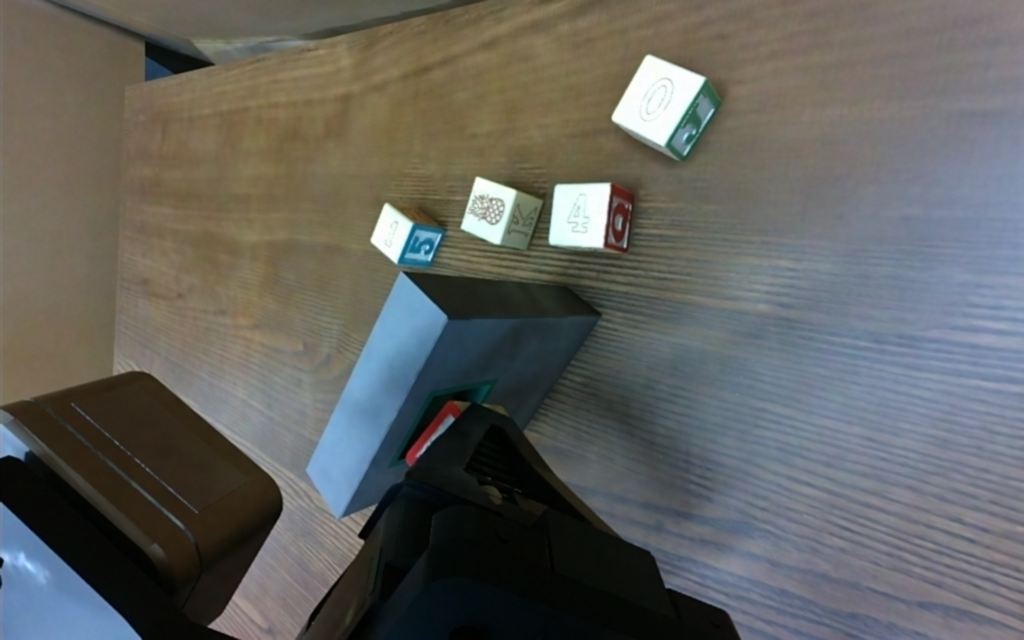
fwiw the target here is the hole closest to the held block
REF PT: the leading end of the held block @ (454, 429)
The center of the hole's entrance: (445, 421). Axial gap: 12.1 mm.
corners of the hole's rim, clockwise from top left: (433, 396), (491, 384), (456, 441), (396, 461)
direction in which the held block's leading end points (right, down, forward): [-0.57, -0.61, 0.56]
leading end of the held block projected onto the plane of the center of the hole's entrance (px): (435, 407)

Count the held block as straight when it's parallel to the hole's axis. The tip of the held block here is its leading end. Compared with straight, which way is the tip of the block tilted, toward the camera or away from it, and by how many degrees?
Away from the camera, 5.8°

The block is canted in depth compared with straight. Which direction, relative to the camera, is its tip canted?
Away from the camera

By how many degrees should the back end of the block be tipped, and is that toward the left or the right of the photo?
5.8°, toward the right.

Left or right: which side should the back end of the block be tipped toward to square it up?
Right

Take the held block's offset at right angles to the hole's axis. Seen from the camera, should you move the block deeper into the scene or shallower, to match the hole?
Deeper

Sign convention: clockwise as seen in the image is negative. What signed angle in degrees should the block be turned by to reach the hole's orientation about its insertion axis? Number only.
10.2
